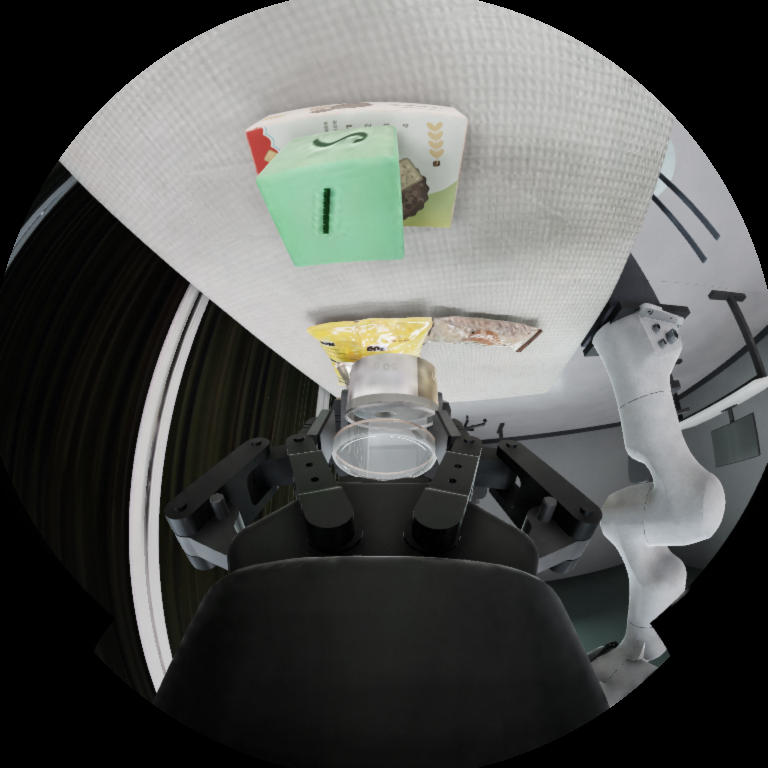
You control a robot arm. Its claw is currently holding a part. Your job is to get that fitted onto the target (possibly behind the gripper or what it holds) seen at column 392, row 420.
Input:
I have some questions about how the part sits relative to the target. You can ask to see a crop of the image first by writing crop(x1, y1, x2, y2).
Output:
crop(290, 330, 470, 510)
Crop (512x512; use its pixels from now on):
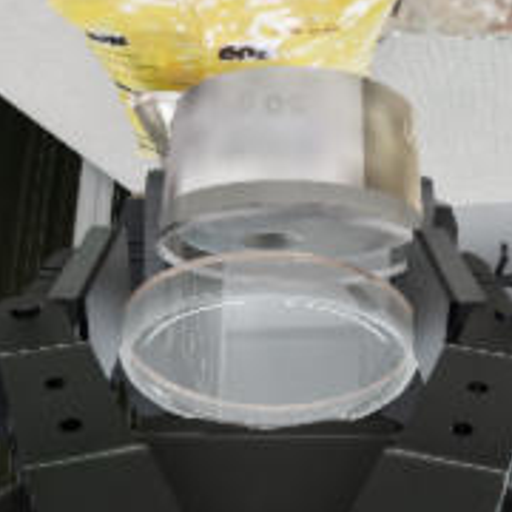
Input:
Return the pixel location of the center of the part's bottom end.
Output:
(269, 340)
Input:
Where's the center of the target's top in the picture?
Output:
(290, 258)
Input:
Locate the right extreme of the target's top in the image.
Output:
(425, 259)
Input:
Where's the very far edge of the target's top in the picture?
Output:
(288, 287)
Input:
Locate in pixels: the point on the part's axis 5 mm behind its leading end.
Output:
(268, 361)
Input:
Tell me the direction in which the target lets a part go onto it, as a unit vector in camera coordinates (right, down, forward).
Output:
[0.02, -0.92, 0.38]
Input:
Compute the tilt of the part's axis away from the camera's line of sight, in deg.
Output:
59°
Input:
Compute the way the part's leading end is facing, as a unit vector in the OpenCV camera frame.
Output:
[0.02, -0.70, 0.71]
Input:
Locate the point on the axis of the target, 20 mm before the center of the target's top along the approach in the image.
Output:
(289, 349)
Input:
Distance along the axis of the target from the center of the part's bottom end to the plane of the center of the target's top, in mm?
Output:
18.3 mm
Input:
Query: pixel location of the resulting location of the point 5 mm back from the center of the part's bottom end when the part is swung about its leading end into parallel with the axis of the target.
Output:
(268, 364)
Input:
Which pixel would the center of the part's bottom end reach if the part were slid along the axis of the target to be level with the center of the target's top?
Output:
(270, 258)
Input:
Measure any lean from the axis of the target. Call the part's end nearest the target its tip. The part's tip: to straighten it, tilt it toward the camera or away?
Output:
Toward, by 23°.
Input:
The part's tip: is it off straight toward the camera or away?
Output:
Away, by 23°.
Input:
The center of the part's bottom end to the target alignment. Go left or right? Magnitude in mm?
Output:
Right, 4.3 mm
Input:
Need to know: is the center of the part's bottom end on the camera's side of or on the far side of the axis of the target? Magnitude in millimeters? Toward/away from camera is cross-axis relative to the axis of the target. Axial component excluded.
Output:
Hard to tell from this view: somewhere between 6.0 mm to the camera's side and 4.0 mm to the far side. A closer look or another angle would help.
